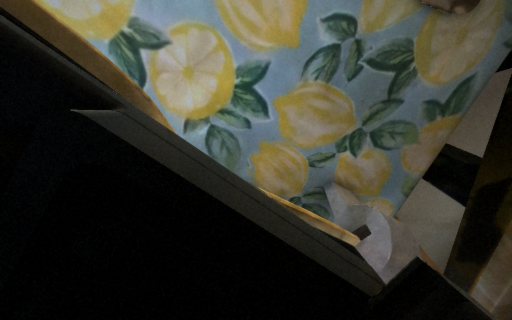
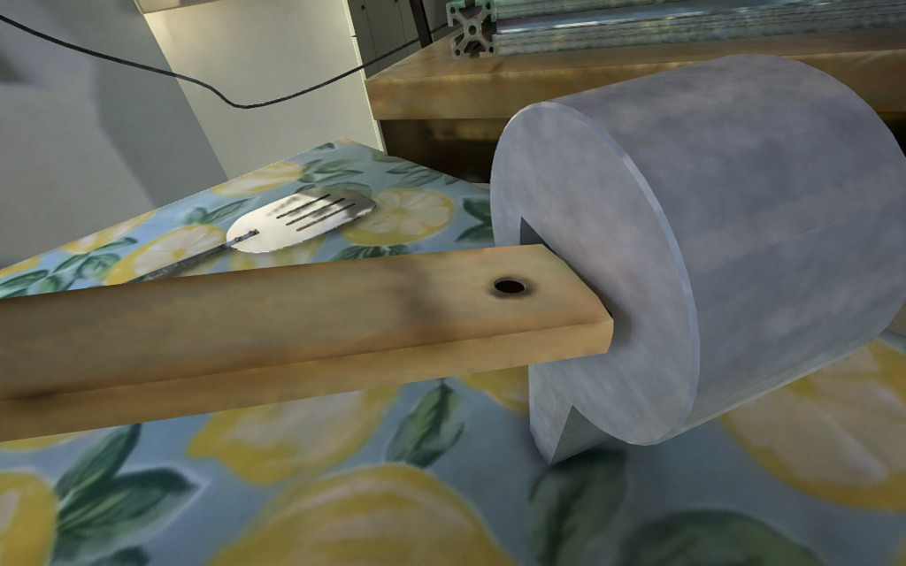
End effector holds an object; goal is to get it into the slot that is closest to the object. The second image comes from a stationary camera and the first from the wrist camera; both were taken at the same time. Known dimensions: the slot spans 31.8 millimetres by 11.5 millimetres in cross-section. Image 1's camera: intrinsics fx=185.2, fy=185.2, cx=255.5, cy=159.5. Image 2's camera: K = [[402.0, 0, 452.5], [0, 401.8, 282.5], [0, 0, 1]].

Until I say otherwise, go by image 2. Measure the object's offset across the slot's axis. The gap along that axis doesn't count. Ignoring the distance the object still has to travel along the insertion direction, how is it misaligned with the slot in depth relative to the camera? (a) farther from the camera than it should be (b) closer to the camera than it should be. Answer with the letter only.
b
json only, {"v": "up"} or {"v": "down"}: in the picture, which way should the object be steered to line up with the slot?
{"v": "up"}
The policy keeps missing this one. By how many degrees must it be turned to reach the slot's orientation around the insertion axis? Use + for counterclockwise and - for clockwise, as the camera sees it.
-11°
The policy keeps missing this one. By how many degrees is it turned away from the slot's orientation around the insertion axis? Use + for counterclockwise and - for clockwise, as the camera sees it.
11°
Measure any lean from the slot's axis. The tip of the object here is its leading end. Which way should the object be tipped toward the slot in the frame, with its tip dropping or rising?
rising
